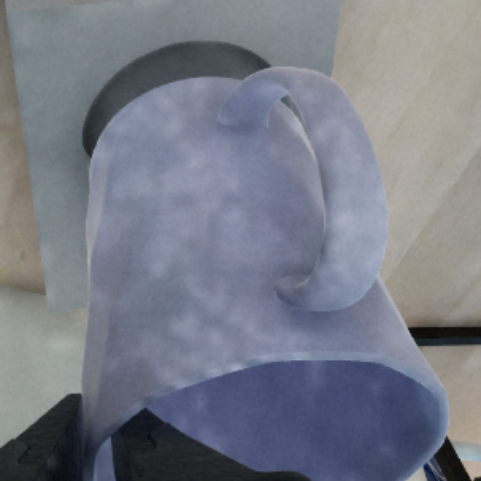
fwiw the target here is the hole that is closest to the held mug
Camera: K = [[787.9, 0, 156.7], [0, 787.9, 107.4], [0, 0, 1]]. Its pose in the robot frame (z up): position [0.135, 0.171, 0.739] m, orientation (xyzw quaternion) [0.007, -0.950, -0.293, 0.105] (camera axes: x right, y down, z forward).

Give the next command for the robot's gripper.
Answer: Swing the held mug's tail end 6° right and 4° closer to the camera, pivoting on its leading end. Shift the held mug 0.08 cm closer to the camera. Then push it straight in.
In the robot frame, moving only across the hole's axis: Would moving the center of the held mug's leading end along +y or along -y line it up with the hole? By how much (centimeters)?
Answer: 0.09 cm -y
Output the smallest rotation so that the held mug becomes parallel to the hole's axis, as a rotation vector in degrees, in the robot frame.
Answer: [5, -4, 0]
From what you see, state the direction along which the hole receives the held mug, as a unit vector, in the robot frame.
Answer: [0.00, 0.00, -1.00]
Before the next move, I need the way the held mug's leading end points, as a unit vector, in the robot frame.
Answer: [-0.06, -0.10, -0.99]
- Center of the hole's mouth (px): [188, 134]
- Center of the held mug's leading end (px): [196, 159]
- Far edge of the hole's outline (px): [216, 206]
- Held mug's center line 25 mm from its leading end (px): [210, 216]
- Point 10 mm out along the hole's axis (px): [195, 151]
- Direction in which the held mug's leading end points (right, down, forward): [-0.12, -0.64, 0.76]
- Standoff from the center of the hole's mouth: 1.28 cm
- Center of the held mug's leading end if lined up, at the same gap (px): [197, 157]
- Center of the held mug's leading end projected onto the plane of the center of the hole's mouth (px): [188, 136]
